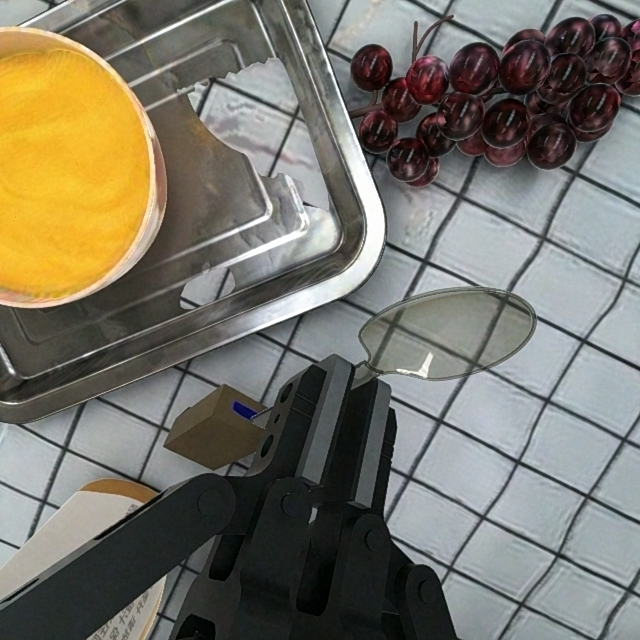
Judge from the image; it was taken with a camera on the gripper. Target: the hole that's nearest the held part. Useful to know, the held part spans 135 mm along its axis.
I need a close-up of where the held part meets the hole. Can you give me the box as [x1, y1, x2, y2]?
[190, 390, 290, 490]
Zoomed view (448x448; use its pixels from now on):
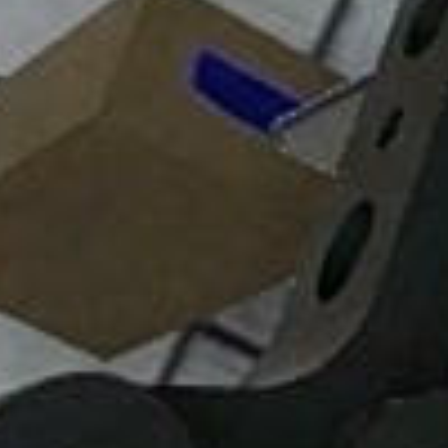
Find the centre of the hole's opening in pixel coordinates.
[252, 101]
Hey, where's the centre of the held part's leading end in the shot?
[304, 158]
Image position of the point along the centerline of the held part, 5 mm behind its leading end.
[324, 147]
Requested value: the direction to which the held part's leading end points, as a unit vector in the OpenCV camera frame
[-0.49, 0.38, 0.78]
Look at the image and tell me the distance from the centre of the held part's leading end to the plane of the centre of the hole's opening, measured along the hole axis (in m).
0.0073 m
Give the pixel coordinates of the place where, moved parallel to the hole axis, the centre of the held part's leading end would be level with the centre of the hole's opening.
[266, 177]
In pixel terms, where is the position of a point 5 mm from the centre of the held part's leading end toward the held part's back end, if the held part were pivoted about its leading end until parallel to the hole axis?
[330, 144]
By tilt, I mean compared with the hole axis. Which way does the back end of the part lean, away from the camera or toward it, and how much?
Toward the camera, 9 degrees.
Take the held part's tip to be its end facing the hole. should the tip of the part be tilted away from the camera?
no
